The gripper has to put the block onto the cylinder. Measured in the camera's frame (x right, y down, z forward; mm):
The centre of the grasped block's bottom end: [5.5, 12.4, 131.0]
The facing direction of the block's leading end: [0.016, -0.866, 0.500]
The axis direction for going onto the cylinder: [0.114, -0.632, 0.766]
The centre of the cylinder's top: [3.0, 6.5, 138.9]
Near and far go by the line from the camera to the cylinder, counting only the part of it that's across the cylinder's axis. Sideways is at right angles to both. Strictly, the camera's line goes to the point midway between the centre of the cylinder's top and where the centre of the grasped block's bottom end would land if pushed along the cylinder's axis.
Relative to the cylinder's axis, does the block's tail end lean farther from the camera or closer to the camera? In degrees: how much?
20° farther
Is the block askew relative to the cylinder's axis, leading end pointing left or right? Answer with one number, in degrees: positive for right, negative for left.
-7
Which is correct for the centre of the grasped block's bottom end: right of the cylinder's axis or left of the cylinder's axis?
right
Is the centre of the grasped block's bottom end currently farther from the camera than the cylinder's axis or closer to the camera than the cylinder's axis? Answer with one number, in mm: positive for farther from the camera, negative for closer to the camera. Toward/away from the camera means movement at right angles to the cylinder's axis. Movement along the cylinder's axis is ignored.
-0.7
